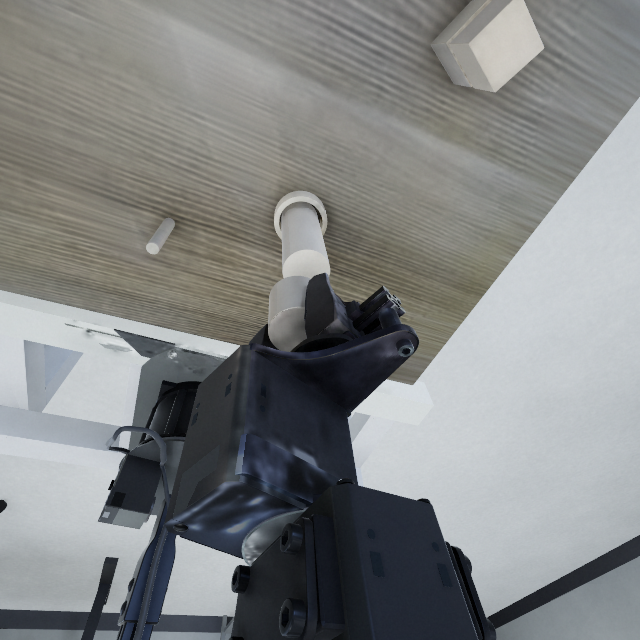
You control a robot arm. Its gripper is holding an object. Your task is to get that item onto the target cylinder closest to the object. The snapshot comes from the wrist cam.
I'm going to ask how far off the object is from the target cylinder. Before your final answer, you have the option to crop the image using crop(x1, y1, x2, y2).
crop(230, 210, 370, 350)
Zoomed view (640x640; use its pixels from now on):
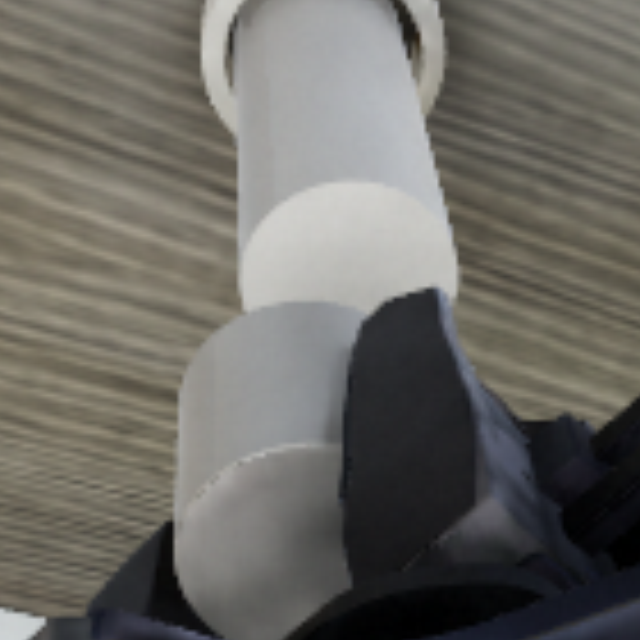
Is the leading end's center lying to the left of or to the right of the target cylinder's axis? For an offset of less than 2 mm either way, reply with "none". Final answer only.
left
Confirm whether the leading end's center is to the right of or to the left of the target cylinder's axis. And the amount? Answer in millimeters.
left, 6.8 mm
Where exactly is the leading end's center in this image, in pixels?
(305, 409)
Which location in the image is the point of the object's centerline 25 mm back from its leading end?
(316, 537)
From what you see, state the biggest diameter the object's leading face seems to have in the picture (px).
252 px
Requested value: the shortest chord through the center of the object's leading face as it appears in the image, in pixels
209 px
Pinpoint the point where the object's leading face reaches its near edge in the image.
(294, 298)
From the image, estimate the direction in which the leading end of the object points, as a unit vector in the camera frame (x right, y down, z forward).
[-0.10, -0.58, 0.81]
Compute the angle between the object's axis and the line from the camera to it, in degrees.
33°
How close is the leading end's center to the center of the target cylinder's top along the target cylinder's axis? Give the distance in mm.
30.9 mm
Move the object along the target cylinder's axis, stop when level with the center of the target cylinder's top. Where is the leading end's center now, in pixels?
(297, 281)
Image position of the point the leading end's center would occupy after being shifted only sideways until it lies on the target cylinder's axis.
(364, 409)
